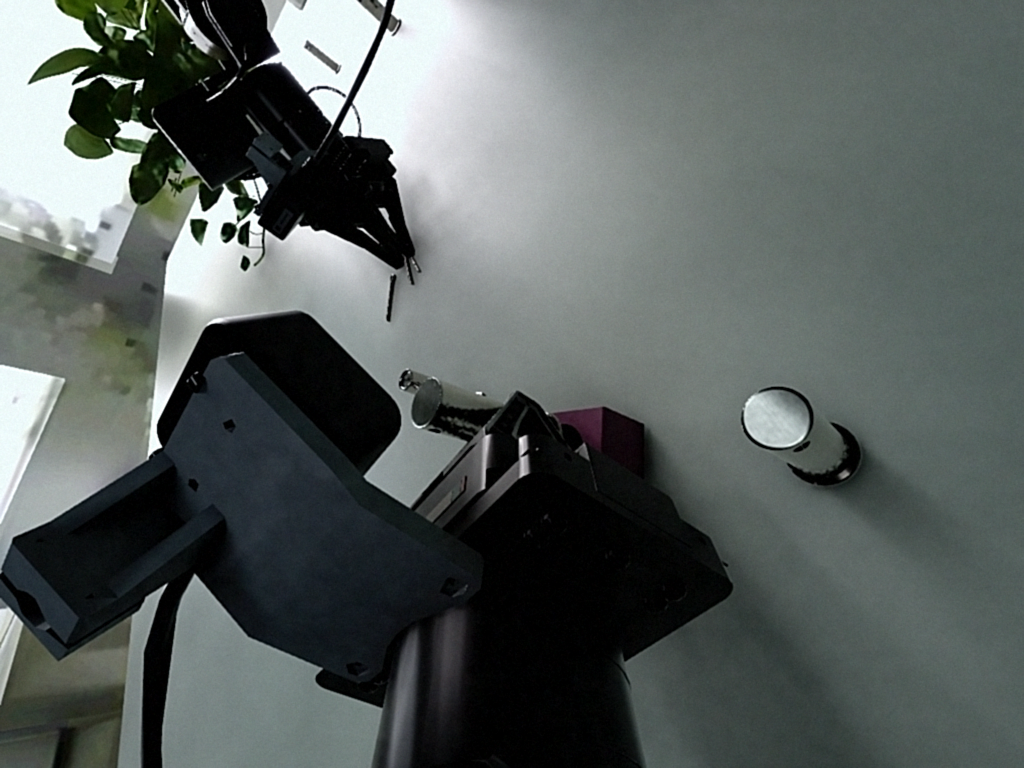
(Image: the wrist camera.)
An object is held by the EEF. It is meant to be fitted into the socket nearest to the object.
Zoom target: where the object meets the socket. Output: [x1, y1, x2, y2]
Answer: [380, 340, 620, 580]
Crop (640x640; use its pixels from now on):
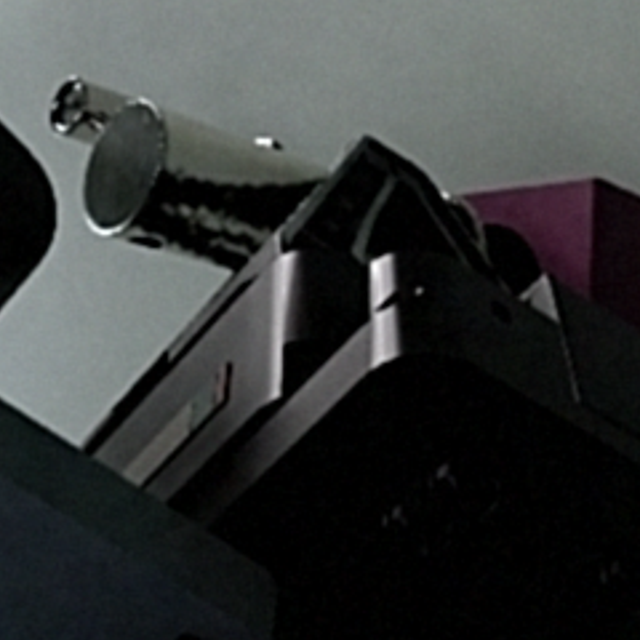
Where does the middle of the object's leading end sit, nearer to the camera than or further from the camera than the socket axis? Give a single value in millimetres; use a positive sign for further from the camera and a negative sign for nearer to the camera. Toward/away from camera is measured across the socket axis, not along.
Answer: 0.4
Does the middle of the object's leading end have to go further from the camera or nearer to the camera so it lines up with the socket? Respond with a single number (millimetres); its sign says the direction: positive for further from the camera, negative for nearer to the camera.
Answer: -0.4
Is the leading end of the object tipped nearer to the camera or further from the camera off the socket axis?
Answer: Nearer
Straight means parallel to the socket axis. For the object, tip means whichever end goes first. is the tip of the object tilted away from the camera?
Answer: no
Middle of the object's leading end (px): (433, 266)
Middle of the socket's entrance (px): (480, 296)
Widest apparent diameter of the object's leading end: 147 px
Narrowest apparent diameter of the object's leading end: 103 px
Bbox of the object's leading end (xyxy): [381, 195, 489, 339]
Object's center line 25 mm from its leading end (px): (327, 232)
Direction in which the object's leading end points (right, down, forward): [0.72, 0.29, 0.62]
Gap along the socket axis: 14.2 mm
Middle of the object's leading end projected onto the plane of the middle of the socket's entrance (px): (482, 281)
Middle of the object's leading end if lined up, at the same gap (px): (430, 281)
